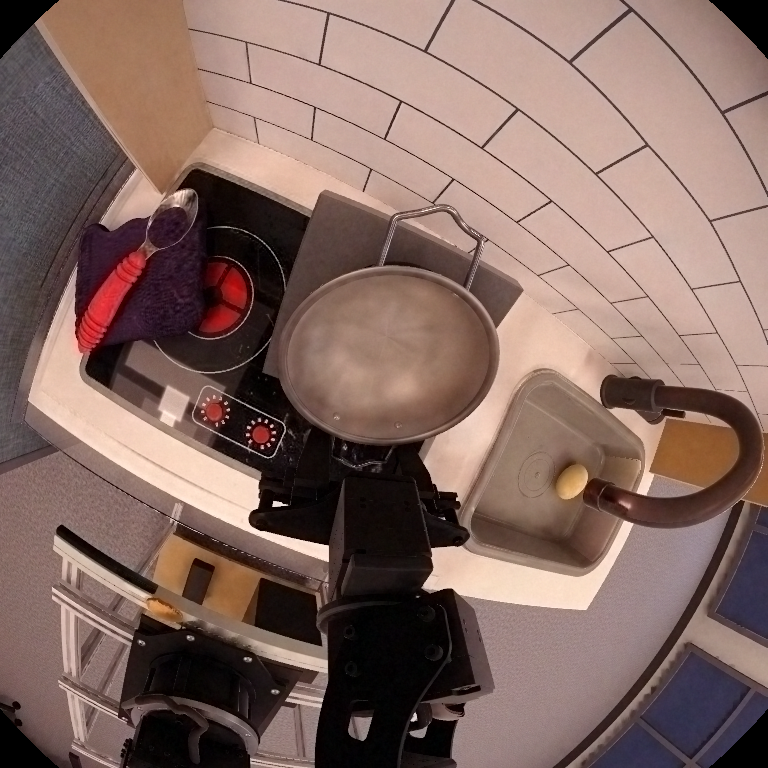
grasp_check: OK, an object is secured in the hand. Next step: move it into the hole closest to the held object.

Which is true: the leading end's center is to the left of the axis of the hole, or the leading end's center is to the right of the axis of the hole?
Left
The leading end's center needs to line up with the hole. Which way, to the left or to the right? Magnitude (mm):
Right, 4.3 mm
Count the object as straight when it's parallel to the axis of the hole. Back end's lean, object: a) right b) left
a
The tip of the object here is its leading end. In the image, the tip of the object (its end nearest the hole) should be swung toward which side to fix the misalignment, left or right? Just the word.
right
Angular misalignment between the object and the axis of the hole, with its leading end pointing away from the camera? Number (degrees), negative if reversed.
-1
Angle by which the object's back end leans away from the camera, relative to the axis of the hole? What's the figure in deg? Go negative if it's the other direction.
1
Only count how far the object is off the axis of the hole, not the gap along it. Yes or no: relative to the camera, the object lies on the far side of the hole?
No
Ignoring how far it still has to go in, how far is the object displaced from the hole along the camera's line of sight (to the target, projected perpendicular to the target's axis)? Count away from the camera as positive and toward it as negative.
-5.8 mm
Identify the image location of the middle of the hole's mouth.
(395, 325)
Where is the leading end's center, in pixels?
(386, 335)
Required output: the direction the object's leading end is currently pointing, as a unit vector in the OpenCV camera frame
[-0.04, -0.65, 0.76]
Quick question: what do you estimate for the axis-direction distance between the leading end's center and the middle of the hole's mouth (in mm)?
20.0 mm
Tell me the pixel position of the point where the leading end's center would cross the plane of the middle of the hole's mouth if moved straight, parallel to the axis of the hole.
(387, 316)
